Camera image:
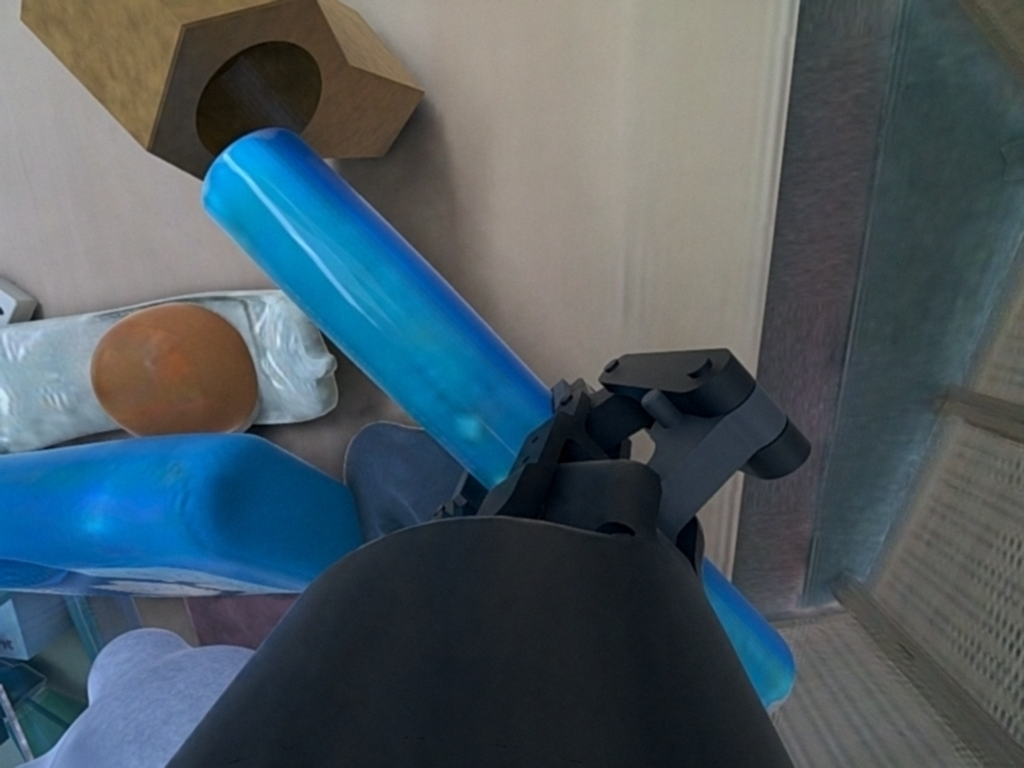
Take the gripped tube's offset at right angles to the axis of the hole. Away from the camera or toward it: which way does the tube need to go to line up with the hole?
toward
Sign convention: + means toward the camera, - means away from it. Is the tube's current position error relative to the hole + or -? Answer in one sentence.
The error is -.
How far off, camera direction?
5.8 mm too far from the camera.
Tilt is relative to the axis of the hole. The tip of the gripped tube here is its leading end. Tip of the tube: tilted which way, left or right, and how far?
2.4° to the left
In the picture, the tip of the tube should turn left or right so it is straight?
right
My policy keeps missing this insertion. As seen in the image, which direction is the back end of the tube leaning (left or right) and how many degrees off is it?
Right, 2.4 degrees
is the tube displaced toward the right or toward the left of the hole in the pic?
toward the left
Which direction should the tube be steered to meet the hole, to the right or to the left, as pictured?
It should be steered to the right.
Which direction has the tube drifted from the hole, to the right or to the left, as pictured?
It has drifted to the left.
